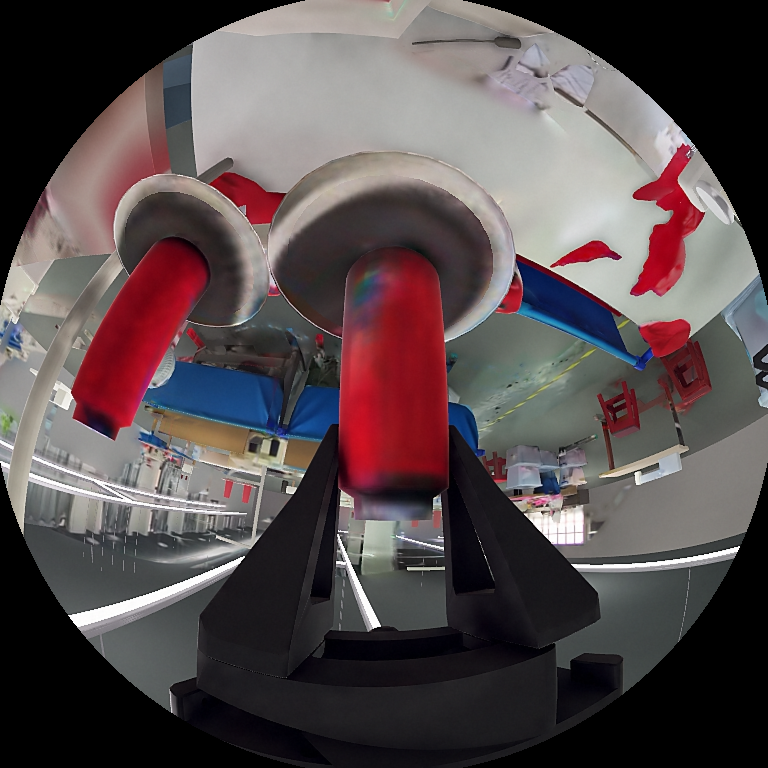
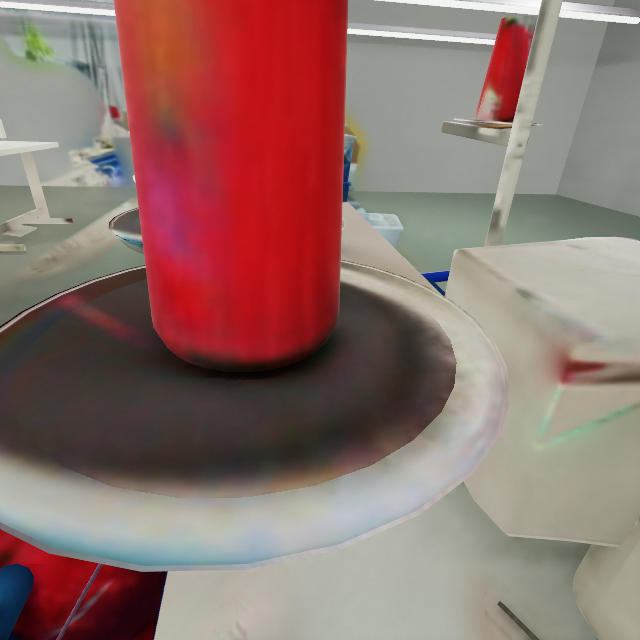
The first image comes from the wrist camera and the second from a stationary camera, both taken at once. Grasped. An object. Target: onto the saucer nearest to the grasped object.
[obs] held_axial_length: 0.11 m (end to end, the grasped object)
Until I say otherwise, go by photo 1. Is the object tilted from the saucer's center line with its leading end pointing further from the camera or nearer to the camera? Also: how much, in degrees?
0°
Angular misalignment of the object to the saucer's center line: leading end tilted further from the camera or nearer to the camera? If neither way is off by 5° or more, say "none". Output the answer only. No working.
none
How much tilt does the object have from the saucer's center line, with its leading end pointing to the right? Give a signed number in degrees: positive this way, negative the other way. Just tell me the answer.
-4
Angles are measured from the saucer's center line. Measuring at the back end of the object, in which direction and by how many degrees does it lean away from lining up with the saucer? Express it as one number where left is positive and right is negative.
-4°
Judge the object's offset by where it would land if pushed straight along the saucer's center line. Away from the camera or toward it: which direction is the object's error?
Away from the camera.
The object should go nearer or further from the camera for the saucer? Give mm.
Nearer, 1 mm.
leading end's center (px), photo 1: [392, 281]
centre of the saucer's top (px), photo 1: [388, 274]
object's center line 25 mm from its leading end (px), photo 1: [393, 316]
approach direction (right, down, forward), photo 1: [0.08, -0.87, 0.48]
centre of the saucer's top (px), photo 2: [252, 328]
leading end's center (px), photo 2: [249, 319]
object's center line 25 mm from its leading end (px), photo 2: [245, 228]
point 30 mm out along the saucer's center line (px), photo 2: [247, 220]
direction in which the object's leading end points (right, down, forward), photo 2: [-0.06, 0.85, 0.52]
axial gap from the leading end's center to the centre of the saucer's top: 4 mm
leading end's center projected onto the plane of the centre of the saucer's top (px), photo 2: [250, 333]
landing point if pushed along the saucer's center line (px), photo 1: [393, 276]
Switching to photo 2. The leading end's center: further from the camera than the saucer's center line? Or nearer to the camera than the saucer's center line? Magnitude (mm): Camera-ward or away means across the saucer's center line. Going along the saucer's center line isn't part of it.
3 mm nearer
